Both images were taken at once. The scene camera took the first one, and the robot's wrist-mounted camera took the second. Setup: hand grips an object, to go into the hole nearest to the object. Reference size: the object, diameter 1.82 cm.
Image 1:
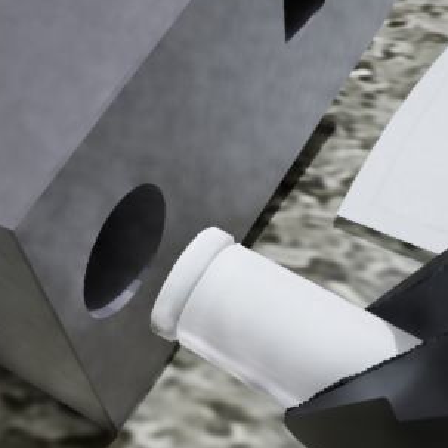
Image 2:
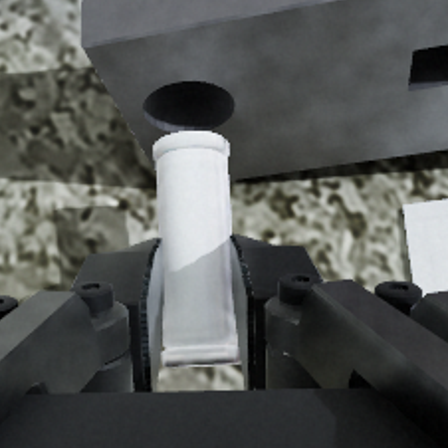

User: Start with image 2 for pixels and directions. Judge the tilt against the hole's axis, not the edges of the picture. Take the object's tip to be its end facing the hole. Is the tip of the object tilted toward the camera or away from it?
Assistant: toward
